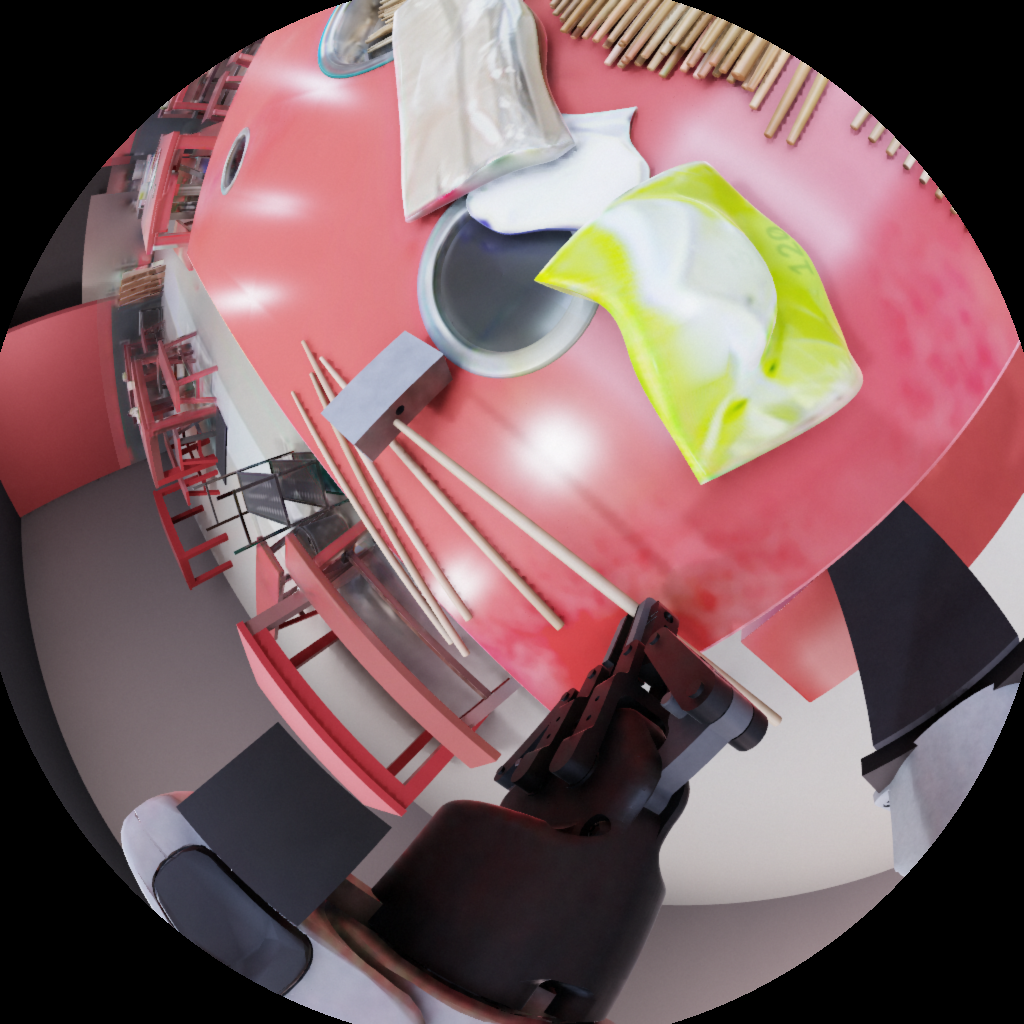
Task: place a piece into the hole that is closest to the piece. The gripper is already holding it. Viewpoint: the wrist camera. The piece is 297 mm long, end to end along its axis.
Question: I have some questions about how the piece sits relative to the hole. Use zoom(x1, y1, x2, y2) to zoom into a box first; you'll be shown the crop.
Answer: zoom(350, 370, 450, 470)
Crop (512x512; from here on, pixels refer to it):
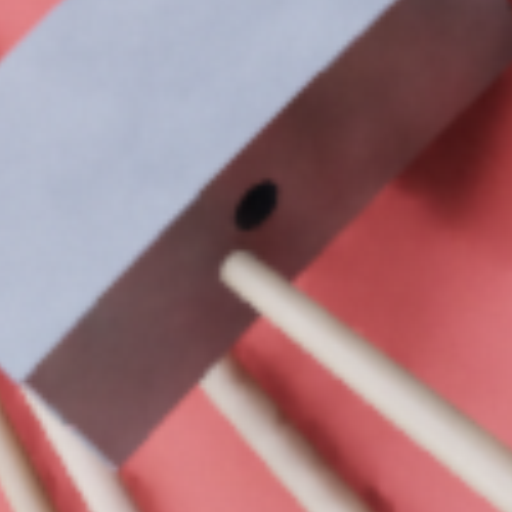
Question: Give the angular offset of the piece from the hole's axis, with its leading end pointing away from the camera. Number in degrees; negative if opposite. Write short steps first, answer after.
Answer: Leading end at [232, 263]
30 mm back along its center line: [425, 415]
If it were straight, that would be at [413, 411]
The difference has a component of 13.5 px away from the camera
At about 4.47 px/mm, that's 13.5 / 4.47 = 3.0 mm
Its back end leans asin(3.0 / 30) = 6° that way, so its leading end points toward the camera
Answer: -6
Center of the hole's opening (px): [256, 205]
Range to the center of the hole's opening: 21.6 cm
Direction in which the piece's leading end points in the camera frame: [-0.78, -0.61, 0.12]
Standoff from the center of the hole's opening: 2.2 mm
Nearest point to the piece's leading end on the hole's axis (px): [269, 215]
